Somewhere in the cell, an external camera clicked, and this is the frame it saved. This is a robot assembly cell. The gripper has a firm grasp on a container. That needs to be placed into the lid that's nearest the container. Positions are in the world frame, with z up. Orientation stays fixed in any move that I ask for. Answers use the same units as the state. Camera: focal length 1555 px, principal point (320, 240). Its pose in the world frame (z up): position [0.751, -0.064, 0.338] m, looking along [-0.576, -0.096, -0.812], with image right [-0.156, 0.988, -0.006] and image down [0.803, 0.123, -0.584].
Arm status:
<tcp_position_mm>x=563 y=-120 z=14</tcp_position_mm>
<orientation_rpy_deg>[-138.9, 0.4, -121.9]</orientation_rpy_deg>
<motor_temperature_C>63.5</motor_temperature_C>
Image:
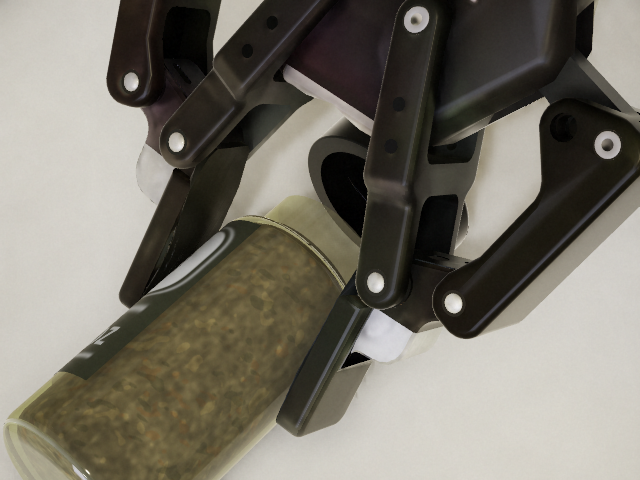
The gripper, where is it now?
x=563 y=-120 z=14
